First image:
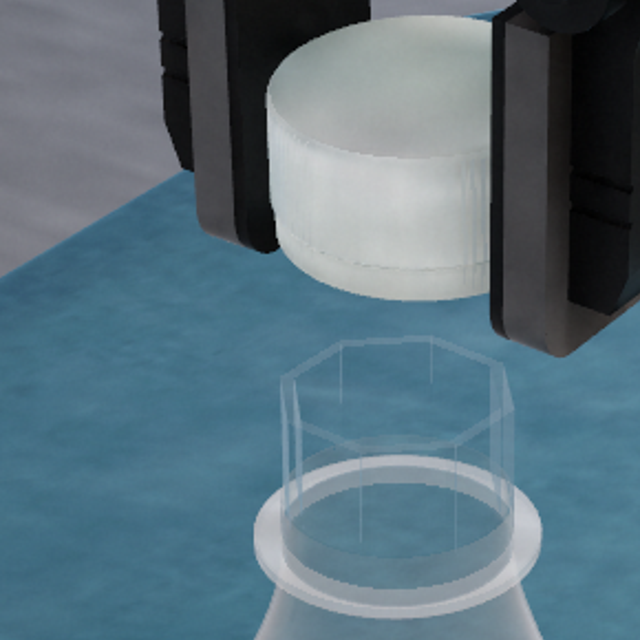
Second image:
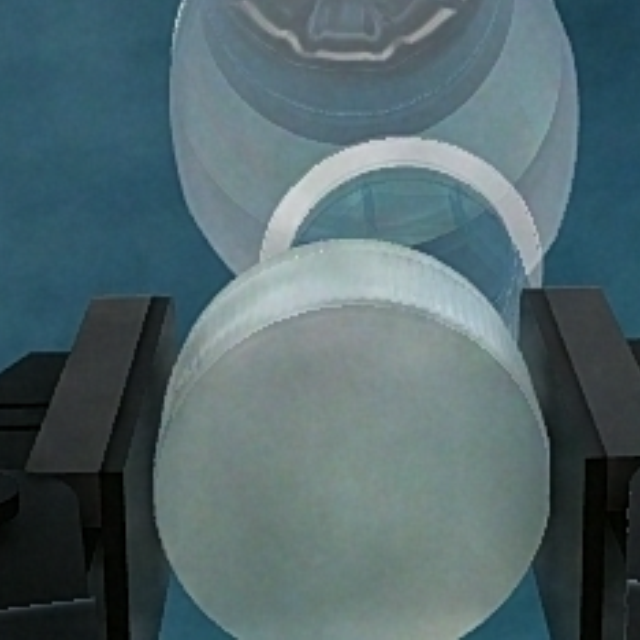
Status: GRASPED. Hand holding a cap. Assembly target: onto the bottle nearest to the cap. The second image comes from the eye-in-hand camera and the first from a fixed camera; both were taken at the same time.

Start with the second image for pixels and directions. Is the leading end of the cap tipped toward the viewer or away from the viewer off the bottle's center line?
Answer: away
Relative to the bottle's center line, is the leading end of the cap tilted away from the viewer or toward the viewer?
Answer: away
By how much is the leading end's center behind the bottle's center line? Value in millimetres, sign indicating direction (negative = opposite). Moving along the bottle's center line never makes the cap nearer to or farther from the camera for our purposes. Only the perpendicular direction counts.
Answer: -4.5
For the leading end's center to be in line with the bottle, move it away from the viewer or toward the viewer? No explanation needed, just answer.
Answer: away
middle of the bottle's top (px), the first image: [396, 393]
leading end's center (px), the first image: [425, 225]
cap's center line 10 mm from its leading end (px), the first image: [423, 139]
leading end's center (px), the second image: [349, 407]
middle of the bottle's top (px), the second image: [411, 336]
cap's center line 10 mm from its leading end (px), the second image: [352, 456]
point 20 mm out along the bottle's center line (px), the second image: [424, 425]
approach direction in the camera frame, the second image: [-0.09, -0.26, 0.96]
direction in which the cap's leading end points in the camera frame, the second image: [-0.09, -0.23, 0.97]
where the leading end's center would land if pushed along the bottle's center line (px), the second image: [342, 301]
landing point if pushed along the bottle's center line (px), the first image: [426, 427]
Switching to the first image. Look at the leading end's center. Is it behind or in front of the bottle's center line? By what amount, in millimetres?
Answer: 7.2 mm in front
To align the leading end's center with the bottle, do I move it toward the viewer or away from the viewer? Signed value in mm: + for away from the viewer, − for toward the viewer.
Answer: +7.2
